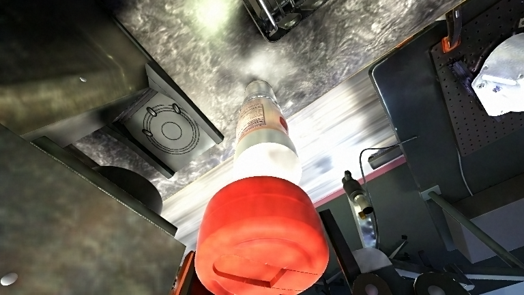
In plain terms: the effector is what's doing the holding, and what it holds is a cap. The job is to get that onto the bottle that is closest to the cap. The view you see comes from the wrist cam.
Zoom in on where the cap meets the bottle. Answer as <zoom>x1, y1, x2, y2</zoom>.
<zoom>160, 65, 390, 295</zoom>
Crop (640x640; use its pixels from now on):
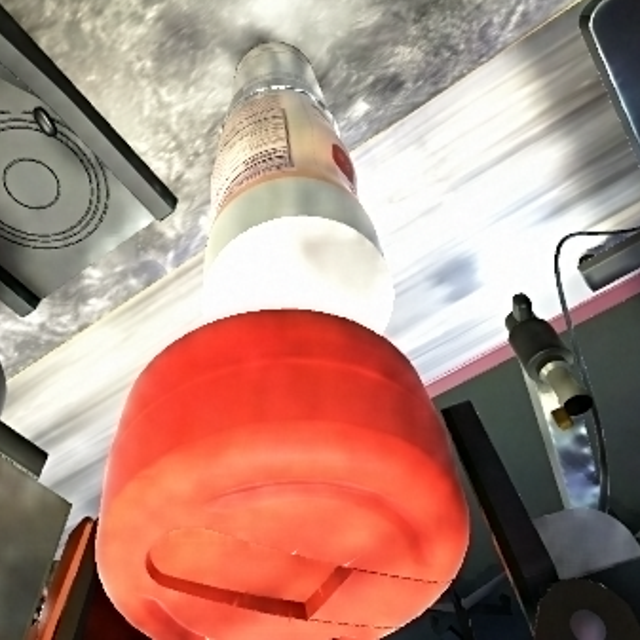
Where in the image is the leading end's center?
(276, 434)
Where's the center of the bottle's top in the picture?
(298, 305)
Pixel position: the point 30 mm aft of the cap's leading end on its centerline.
(283, 564)
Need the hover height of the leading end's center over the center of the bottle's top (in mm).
56.5 mm
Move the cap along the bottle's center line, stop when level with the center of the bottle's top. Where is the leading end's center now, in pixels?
(272, 295)
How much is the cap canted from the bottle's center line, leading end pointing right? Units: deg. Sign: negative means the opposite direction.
-1
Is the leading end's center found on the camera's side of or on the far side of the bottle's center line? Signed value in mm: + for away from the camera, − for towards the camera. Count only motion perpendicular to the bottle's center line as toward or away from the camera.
-5.0
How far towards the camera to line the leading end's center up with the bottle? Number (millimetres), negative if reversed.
-5.0
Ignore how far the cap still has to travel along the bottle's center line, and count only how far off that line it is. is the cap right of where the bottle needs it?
no
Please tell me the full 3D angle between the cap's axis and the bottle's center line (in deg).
1°
